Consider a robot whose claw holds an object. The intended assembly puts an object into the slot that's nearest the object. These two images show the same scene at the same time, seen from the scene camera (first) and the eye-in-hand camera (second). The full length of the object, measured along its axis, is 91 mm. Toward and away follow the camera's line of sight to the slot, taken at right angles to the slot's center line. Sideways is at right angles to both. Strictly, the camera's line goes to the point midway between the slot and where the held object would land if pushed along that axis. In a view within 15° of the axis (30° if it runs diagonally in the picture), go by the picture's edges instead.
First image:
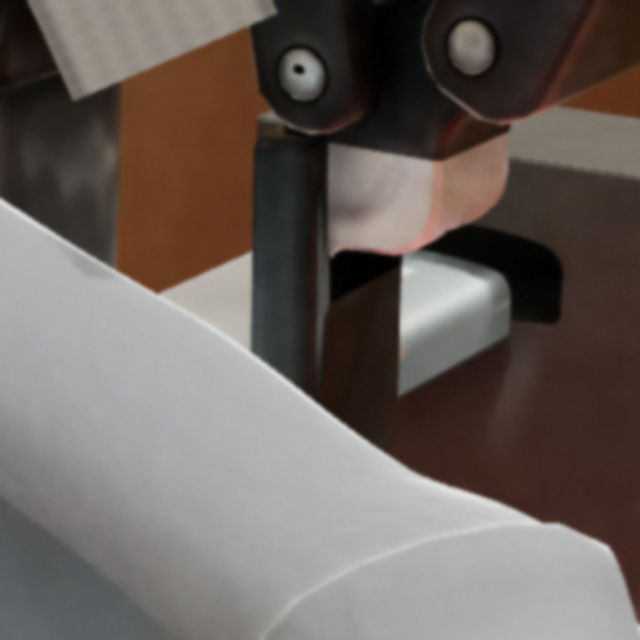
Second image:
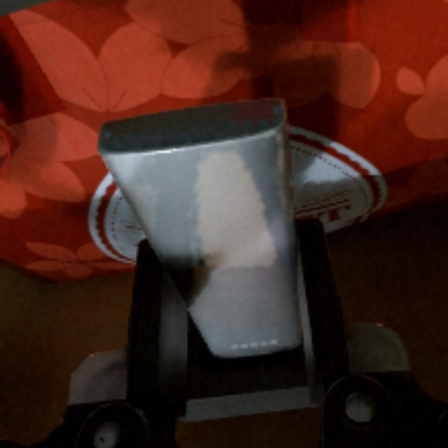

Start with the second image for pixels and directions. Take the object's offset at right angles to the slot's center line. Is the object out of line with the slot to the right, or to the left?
right
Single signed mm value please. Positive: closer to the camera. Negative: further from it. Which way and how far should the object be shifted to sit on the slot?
1.4
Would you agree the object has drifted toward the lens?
No
